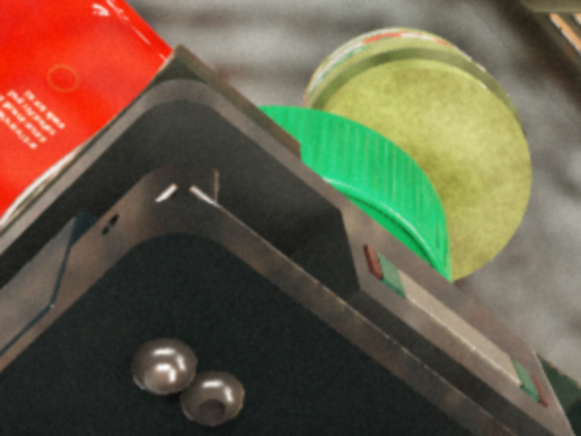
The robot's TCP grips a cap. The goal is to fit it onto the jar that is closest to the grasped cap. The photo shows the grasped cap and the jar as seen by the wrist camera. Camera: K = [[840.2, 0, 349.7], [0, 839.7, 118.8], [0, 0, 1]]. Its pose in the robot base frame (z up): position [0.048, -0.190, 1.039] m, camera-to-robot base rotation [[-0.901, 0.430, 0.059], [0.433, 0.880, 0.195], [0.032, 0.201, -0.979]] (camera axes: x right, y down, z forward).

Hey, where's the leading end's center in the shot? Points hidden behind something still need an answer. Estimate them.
(285, 242)
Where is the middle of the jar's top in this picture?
(418, 180)
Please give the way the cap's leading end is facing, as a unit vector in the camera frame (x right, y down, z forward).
[0.02, -0.54, 0.84]
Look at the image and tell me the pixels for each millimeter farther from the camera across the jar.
3.7
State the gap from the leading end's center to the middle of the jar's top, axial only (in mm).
47.2 mm
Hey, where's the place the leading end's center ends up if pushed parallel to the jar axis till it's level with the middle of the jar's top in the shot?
(292, 180)
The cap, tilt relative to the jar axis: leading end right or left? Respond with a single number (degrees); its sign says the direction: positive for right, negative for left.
+5.9
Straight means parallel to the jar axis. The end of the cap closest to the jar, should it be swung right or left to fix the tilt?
It should be swung left.
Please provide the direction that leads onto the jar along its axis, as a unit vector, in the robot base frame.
[0.00, 0.00, -1.00]
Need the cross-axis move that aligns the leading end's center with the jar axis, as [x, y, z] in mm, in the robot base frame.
[-29.6, 14.6, 0.0]
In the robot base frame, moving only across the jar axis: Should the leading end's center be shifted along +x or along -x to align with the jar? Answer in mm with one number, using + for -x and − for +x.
+29.6
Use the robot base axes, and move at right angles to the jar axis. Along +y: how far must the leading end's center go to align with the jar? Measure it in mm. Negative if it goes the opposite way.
+14.6
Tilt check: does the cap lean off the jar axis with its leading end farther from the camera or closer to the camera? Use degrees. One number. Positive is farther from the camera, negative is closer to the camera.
-20.6
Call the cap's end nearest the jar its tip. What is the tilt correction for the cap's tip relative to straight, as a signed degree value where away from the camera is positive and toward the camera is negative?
+20.6°
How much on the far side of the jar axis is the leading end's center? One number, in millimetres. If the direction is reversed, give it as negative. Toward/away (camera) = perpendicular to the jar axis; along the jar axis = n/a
-4.9
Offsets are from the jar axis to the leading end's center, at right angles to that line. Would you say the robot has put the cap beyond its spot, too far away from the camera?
No
